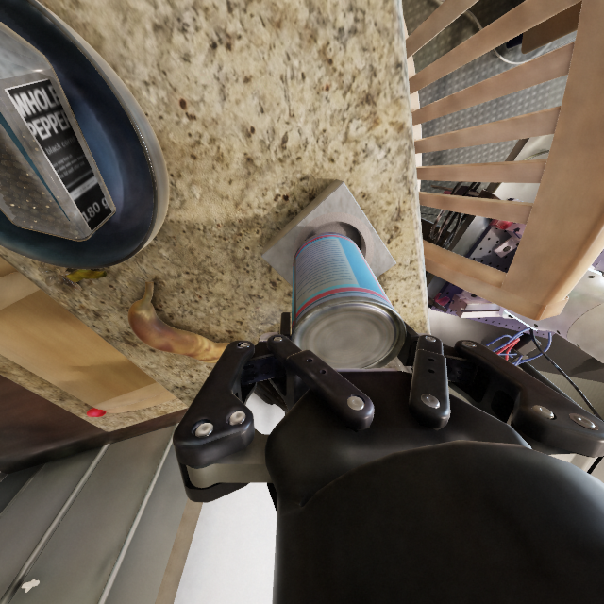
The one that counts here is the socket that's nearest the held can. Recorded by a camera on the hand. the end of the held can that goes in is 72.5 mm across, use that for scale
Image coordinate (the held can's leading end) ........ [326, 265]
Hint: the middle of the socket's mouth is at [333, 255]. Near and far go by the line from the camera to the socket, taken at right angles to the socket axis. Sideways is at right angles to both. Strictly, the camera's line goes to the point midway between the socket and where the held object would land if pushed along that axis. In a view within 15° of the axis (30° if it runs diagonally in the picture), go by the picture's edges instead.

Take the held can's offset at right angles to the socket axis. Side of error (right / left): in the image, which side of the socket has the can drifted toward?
Left
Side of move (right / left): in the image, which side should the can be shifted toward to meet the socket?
Right
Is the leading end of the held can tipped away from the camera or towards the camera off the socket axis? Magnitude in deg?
towards, 3°
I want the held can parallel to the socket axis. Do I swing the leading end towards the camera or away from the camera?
away
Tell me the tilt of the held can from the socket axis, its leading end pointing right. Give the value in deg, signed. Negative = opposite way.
+3
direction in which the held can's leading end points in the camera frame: [-0.03, -0.60, 0.80]
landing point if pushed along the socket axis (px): [324, 259]
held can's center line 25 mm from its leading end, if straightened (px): [330, 275]
